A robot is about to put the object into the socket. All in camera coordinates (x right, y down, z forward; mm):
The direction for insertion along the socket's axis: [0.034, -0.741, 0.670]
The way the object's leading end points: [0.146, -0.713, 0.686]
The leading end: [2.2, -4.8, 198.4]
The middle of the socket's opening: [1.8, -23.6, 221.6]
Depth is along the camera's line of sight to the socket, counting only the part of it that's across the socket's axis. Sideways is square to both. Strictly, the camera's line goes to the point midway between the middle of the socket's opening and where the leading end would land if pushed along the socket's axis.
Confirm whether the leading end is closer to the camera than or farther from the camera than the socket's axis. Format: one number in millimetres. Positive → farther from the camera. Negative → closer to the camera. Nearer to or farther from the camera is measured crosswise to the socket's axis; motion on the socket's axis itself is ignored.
-5
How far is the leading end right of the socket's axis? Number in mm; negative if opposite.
1
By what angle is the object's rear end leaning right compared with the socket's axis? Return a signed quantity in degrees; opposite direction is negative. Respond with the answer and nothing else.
-6
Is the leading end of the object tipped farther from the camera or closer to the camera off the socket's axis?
farther
